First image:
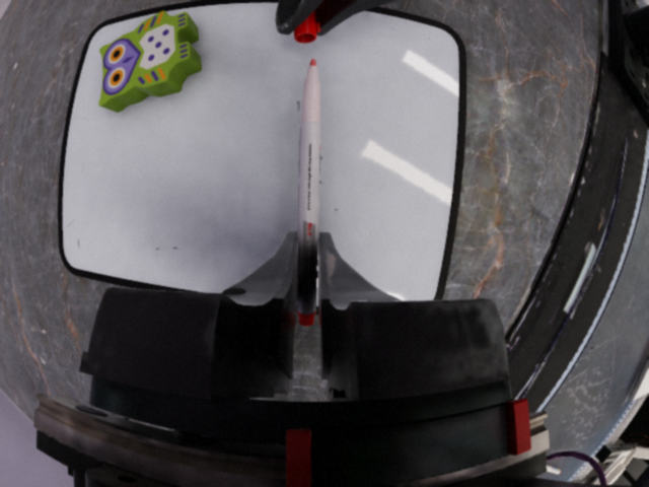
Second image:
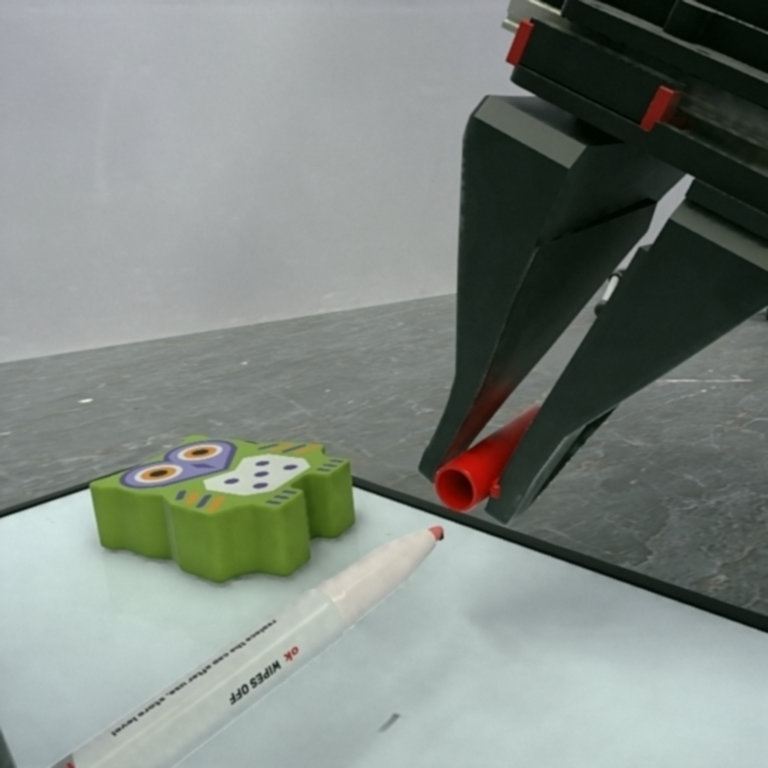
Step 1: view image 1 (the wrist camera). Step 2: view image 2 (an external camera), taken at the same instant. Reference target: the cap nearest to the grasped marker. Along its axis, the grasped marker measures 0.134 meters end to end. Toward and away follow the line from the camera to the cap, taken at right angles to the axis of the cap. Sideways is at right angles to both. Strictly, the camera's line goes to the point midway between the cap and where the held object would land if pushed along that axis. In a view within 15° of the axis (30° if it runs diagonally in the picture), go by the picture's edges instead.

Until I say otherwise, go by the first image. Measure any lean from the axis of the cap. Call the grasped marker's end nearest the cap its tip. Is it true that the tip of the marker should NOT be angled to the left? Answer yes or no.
no

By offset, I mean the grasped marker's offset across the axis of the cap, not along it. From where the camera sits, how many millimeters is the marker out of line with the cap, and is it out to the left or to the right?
2.9 mm, to the right

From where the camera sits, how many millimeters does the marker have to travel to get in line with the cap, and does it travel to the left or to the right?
2.9 mm, to the left

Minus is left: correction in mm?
-2.9 mm

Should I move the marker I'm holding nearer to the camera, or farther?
I should move it nearer.

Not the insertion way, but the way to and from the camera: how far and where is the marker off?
4.0 mm too far from the camera

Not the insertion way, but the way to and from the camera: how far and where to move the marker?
4.0 mm closer to the camera

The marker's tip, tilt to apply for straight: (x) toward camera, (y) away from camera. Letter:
y

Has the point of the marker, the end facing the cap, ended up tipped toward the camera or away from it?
Toward the camera

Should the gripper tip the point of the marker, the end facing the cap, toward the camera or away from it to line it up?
Away from it
